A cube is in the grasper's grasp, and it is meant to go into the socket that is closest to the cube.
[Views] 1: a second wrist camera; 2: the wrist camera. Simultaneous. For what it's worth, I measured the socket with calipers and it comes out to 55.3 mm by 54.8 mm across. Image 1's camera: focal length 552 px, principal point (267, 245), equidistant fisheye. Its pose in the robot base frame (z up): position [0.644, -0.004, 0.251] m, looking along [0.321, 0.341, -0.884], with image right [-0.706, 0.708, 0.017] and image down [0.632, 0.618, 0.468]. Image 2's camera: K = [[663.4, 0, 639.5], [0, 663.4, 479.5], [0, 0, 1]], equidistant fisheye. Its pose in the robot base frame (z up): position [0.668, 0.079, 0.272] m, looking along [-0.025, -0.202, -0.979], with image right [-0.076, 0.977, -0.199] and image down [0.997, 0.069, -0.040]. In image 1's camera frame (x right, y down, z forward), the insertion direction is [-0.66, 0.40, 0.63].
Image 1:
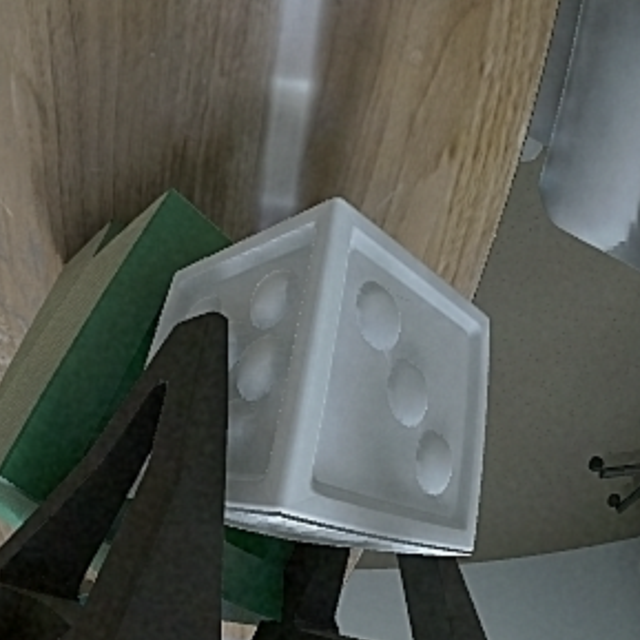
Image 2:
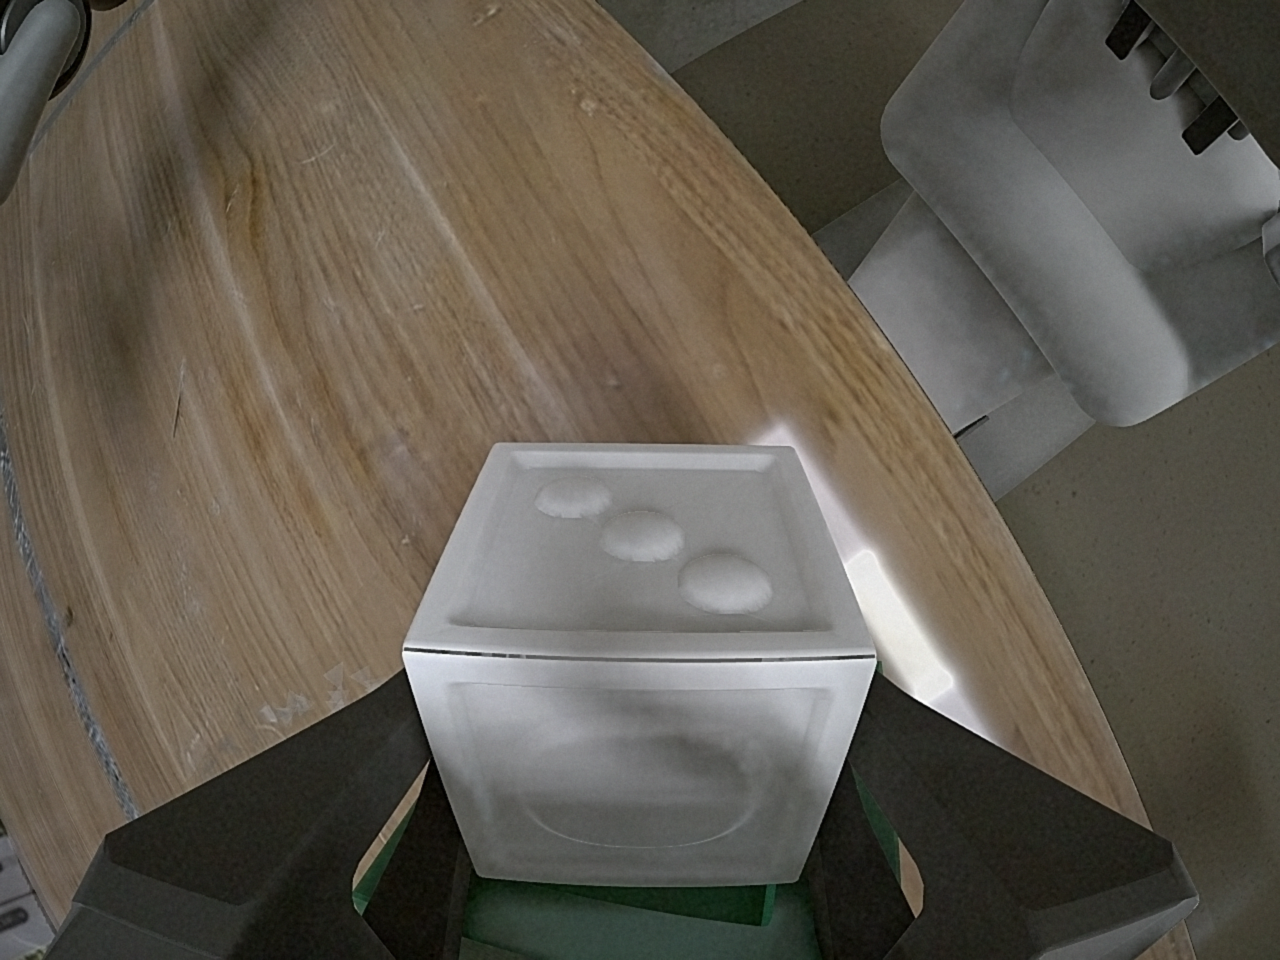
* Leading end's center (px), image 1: (233, 414)
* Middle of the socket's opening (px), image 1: (218, 419)
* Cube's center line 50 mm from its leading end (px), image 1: (402, 395)
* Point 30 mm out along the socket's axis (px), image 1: (301, 394)
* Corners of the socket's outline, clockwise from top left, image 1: (175, 276), (314, 388), (264, 561), (81, 458)
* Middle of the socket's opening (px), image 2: (642, 788)
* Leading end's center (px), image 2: (639, 763)
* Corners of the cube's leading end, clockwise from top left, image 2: (520, 662), (763, 665), (799, 884), (475, 879)
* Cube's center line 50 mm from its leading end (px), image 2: (641, 545)
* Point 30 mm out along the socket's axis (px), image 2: (642, 667)
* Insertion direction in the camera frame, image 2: [0.01, 0.94, 0.35]
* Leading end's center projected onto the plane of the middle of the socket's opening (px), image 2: (640, 788)
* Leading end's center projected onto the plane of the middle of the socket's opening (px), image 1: (216, 419)
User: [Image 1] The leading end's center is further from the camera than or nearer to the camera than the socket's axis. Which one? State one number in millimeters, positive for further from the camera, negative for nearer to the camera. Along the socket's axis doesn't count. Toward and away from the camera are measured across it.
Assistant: -0.5
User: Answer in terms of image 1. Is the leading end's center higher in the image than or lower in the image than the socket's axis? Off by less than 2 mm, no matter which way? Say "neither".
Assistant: neither
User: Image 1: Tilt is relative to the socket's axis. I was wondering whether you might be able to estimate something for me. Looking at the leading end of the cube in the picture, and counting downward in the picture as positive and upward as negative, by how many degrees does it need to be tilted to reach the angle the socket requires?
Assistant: +7°
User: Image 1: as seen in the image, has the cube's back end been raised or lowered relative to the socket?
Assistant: it's been lowered.
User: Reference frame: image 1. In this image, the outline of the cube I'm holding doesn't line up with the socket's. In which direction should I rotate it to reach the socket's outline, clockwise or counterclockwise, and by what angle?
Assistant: Clockwise, 13°.
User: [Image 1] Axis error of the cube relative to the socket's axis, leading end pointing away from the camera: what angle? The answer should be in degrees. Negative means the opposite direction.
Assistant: 4
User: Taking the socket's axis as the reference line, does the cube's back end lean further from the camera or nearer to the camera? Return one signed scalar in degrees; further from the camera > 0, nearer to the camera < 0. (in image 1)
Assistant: -4
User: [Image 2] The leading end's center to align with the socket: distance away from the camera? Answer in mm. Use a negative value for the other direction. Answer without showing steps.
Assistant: 0.0
